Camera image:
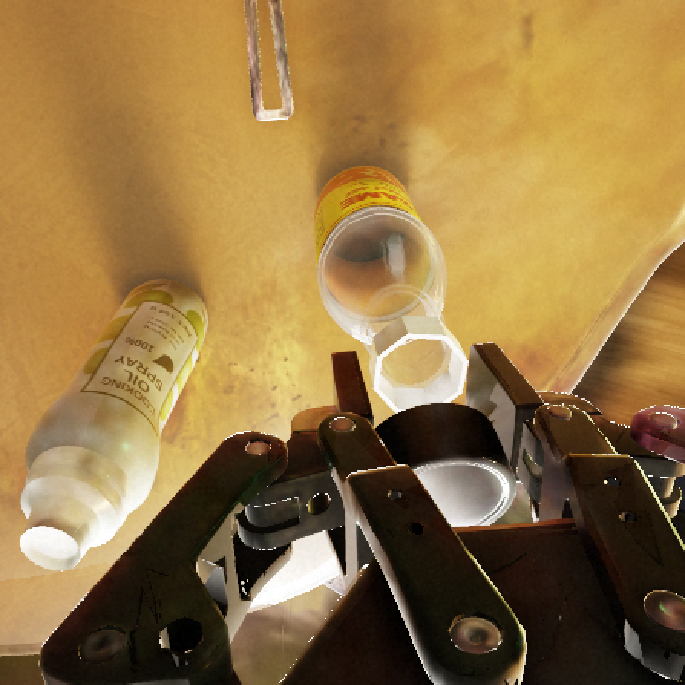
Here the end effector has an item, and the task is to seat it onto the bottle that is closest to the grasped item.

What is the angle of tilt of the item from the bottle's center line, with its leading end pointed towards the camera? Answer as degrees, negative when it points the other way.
15
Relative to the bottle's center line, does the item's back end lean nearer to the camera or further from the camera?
Further
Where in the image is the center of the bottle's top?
(420, 375)
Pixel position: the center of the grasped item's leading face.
(427, 447)
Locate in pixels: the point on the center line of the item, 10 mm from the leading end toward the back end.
(436, 479)
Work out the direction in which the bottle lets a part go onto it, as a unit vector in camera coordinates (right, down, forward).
[-0.02, -0.46, 0.89]
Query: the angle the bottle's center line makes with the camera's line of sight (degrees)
32 deg
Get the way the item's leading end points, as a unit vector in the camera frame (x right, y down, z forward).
[-0.08, -0.66, 0.74]
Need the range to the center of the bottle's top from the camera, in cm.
18.7 cm
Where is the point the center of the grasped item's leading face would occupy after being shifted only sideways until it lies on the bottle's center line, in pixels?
(445, 444)
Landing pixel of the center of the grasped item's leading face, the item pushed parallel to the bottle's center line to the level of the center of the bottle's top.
(405, 378)
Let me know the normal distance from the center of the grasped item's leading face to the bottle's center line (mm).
5 mm
